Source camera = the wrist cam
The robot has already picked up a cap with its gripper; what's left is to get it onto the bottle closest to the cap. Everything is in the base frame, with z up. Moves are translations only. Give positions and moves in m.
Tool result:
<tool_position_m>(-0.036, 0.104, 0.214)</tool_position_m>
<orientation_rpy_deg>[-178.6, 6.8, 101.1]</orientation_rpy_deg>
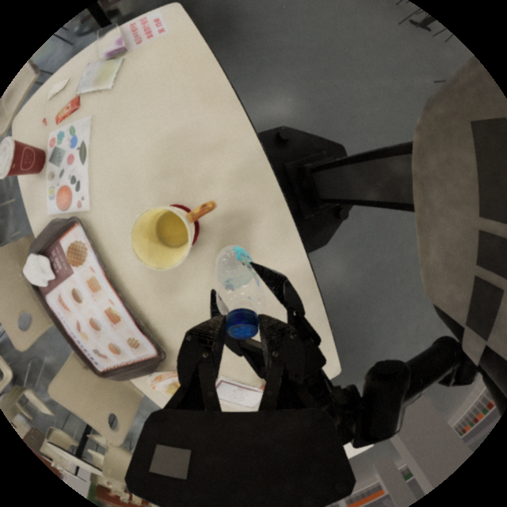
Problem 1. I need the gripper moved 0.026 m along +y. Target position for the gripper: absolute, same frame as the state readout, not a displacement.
(-0.036, 0.130, 0.214)
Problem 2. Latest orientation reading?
[-178.6, 6.8, 101.1]
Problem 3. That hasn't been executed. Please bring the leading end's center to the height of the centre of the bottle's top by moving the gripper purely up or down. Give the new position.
(-0.036, 0.104, 0.206)
